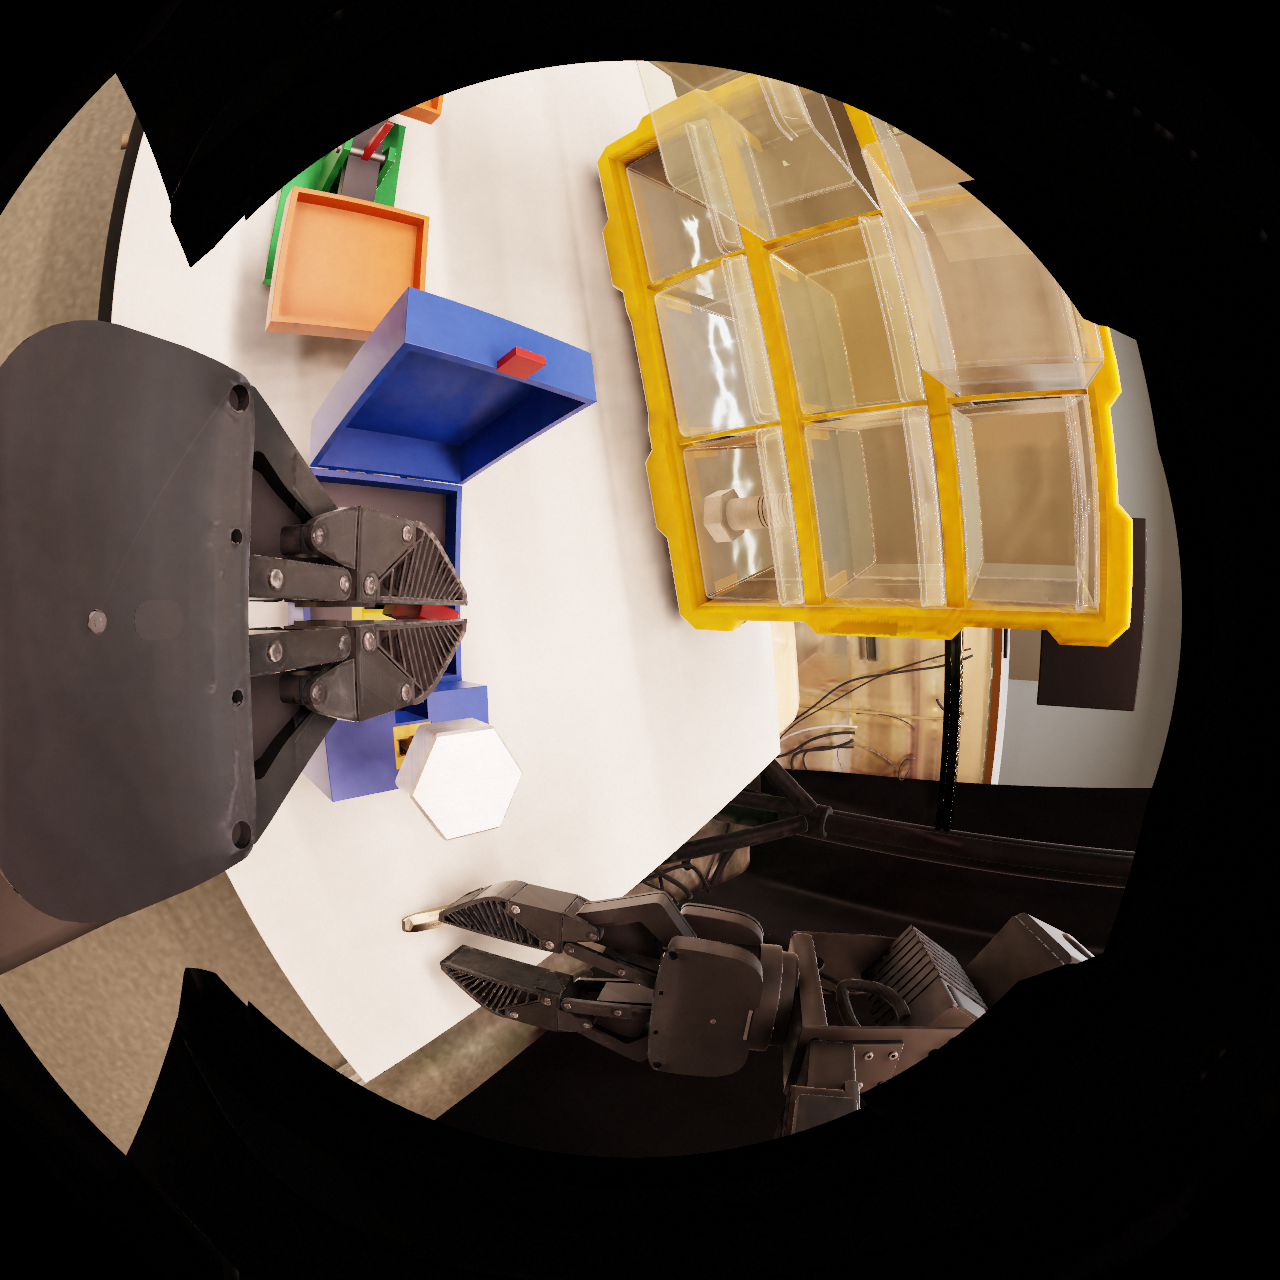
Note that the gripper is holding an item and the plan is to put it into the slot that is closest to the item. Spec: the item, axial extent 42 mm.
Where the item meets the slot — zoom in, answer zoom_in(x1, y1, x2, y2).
zoom_in(320, 570, 440, 690)
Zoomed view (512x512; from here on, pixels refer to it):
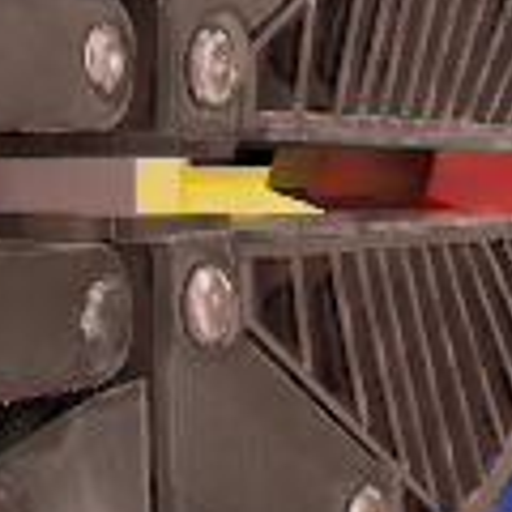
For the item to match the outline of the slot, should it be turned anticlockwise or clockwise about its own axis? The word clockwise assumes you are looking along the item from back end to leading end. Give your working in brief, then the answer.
Across its leading end, its midline runs from x=312, y=207 to x=326, y=164
Matched to the slot, that would run from x=319, y=208 to x=319, y=163
So it's rolled about 20° clockwise
So: anticlockwise
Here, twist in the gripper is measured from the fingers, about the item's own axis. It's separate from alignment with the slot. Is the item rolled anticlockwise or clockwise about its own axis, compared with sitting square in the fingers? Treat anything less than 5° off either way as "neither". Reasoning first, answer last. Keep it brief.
Across its leading end, its midline runs from x=312, y=207 to x=326, y=164
Square in the fingers, that would run from x=319, y=208 to x=319, y=163
So it's rolled about 19° clockwise
So: clockwise
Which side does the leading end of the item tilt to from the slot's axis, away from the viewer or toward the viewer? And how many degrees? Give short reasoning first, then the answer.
Leading end at x=319, y=186
30 mm back along its center line: x=449, y=188
If it were straight, that would be at x=456, y=186
The difference has a component of 7.0 px toward the viewer
At about 10.02 px/mm, that's 7.0 / 10.02 = 0.7 mm
Its back end leans asin(0.7 / 30) = 1° that way, so its leading end points away from the viewer
So: 1° away
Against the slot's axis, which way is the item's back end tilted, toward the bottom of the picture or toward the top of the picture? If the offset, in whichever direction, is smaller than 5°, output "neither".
neither
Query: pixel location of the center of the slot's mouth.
x=248, y=139
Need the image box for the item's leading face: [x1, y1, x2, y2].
[262, 145, 375, 226]
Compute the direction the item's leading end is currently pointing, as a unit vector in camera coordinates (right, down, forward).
[-0.75, -0.05, 0.66]
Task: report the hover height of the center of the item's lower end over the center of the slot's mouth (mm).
18.8
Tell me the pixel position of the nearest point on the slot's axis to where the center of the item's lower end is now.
x=319, y=136
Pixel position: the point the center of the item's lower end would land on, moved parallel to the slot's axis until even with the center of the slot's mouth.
x=248, y=185
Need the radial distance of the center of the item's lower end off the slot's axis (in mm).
4.8
